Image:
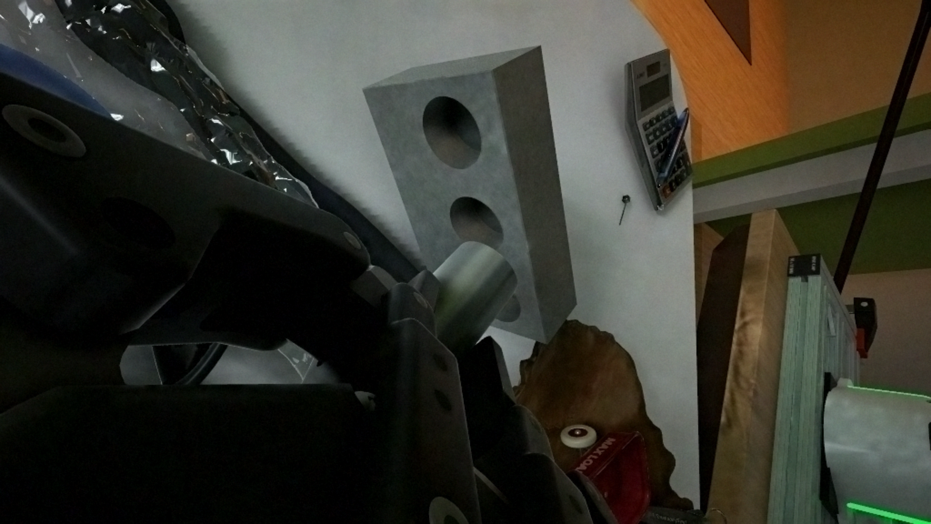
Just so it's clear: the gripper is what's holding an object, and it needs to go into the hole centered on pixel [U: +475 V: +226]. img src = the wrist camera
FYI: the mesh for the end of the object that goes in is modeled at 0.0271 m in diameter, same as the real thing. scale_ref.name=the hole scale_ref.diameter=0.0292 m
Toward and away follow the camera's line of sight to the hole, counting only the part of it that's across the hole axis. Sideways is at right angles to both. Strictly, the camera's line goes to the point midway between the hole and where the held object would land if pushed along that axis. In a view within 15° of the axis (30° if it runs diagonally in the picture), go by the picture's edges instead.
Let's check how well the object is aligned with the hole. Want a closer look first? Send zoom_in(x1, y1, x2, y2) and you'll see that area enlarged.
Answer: zoom_in(370, 120, 630, 380)
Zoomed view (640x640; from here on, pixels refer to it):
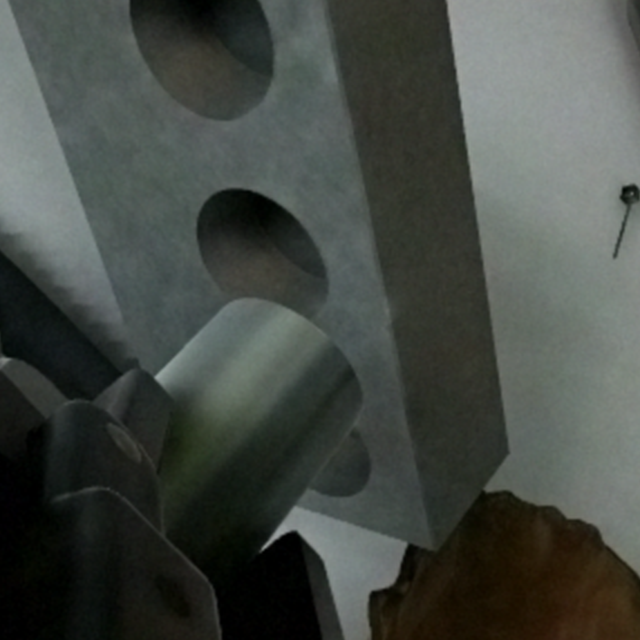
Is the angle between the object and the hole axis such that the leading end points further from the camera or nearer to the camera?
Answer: nearer
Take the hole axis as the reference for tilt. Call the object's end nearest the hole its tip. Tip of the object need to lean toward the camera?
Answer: No
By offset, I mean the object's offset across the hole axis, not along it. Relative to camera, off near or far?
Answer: Near
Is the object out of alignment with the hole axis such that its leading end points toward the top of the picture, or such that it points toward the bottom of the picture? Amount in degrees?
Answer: 4° up
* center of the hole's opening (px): [260, 261]
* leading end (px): [289, 365]
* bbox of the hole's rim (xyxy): [196, 188, 328, 329]
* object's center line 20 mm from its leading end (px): [211, 455]
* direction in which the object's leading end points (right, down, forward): [0.58, -0.64, 0.50]
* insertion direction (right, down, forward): [0.60, -0.55, 0.58]
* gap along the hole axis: 24.8 mm
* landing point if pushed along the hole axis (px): [374, 281]
